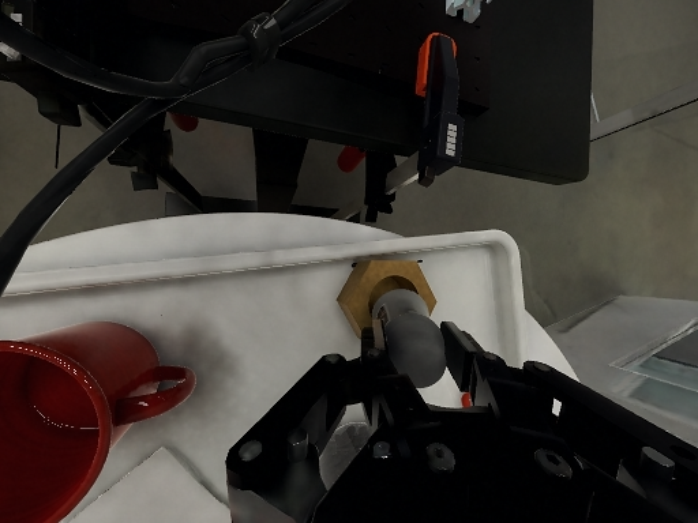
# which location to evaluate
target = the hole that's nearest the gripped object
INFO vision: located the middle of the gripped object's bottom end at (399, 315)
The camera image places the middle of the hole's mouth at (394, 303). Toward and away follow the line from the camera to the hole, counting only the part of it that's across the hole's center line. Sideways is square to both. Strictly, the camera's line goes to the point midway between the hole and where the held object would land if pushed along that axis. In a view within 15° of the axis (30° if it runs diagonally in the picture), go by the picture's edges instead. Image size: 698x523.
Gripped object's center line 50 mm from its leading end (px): (412, 347)
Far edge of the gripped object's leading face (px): (425, 326)
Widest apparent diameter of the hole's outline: 57 px
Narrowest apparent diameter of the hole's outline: 51 px
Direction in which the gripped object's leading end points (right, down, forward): [0.04, -0.17, 0.98]
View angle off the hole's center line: 28°
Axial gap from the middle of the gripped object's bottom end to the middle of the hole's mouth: 9.6 mm
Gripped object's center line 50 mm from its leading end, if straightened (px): (439, 331)
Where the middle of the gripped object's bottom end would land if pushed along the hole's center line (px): (394, 313)
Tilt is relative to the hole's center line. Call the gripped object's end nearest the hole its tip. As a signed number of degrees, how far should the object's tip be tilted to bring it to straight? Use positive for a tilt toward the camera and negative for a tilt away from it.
+14°
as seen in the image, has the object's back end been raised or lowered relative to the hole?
it's been lowered.
